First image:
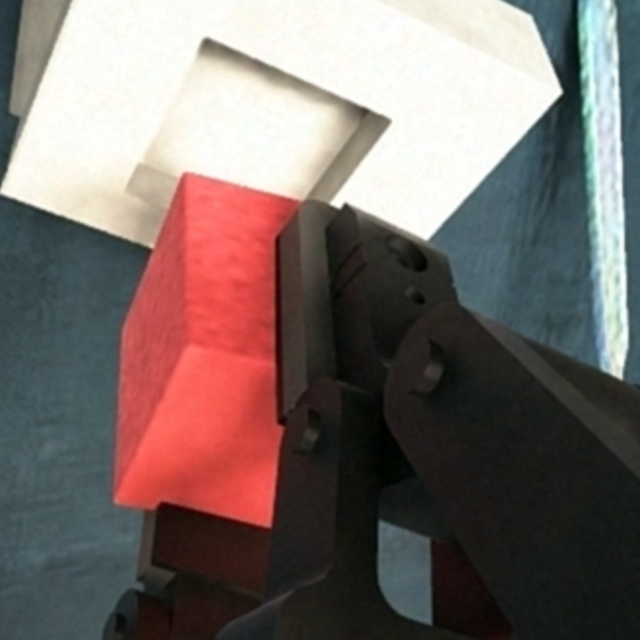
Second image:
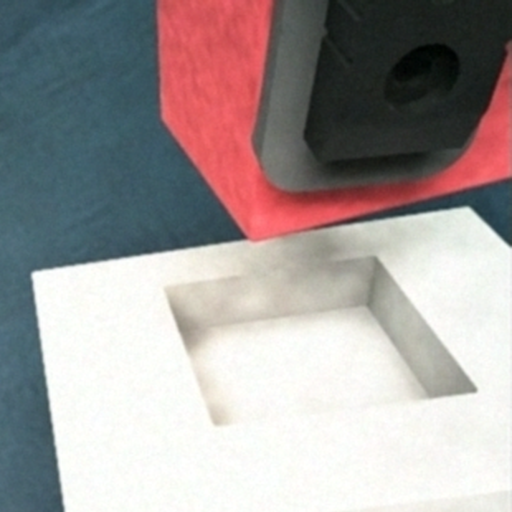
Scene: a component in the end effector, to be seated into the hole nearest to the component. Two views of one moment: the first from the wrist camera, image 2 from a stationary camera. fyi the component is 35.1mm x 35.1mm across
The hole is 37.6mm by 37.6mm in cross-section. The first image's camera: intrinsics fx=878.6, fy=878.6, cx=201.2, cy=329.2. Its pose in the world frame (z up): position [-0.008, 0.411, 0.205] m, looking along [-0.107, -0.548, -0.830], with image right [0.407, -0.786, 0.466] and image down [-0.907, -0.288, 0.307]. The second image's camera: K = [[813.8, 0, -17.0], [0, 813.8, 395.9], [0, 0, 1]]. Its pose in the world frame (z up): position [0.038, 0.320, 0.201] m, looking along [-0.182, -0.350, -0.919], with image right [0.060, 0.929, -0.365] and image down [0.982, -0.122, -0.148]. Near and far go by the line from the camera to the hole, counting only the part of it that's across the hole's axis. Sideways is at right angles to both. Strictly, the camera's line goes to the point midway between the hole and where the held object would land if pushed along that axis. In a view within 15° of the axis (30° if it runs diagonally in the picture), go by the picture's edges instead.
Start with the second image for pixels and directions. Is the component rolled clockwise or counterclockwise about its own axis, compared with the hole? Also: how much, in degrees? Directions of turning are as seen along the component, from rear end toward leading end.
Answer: Counterclockwise, 7 deg
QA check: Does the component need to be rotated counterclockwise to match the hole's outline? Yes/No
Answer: No
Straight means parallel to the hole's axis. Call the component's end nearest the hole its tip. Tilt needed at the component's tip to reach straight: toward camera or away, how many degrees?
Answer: Toward, 4°
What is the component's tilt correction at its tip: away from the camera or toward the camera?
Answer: The tip needs 4° toward the camera.
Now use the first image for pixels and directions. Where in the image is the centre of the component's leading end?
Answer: (253, 279)
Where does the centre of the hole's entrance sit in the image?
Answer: (252, 157)
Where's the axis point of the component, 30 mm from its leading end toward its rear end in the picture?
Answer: (267, 426)
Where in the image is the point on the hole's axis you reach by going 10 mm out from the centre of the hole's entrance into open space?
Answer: (252, 192)
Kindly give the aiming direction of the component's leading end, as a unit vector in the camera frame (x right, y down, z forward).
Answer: [-0.03, -0.72, 0.69]
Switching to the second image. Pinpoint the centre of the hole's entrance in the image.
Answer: (302, 333)
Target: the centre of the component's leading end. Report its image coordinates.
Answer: (326, 143)
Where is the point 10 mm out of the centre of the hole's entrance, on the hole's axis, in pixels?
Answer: (308, 281)
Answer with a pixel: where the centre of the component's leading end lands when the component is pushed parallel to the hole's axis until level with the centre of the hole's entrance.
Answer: (303, 334)
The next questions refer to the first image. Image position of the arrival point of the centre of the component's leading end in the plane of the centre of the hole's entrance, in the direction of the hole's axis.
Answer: (252, 156)
